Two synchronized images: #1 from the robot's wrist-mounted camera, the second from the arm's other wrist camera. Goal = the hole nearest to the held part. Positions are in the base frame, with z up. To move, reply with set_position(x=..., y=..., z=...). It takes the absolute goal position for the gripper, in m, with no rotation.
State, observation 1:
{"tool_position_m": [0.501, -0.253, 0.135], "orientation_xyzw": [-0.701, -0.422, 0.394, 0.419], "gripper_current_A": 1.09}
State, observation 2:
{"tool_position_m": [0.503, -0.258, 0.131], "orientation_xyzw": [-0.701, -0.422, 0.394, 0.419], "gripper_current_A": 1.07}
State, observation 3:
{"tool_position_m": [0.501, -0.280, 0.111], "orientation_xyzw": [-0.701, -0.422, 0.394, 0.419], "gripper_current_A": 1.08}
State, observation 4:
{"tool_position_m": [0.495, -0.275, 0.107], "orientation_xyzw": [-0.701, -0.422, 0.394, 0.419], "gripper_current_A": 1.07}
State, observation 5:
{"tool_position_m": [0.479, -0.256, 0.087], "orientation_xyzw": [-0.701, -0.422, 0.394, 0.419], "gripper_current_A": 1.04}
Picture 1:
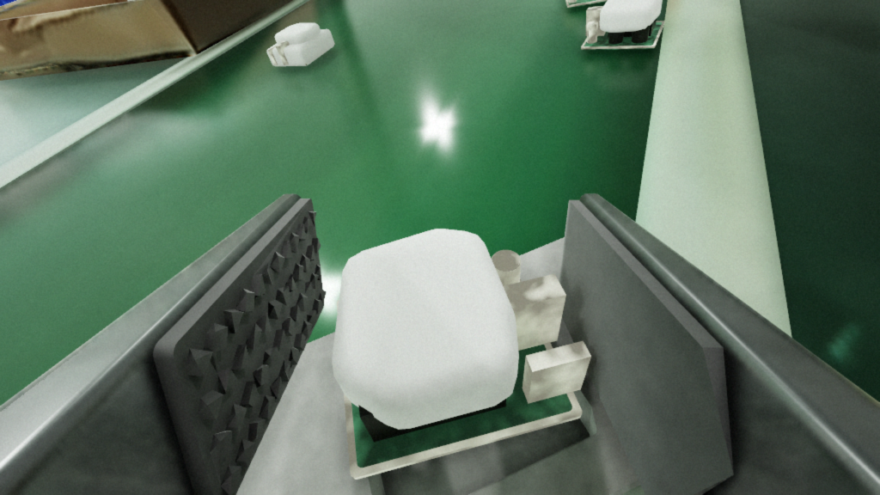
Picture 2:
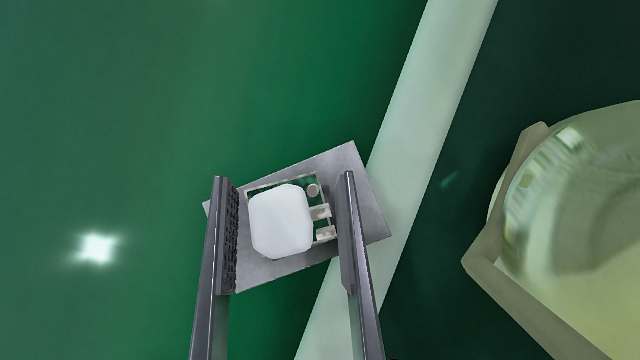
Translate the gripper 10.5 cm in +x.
set_position(x=0.584, y=-0.256, z=0.087)

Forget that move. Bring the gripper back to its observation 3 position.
set_position(x=0.501, y=-0.280, z=0.111)
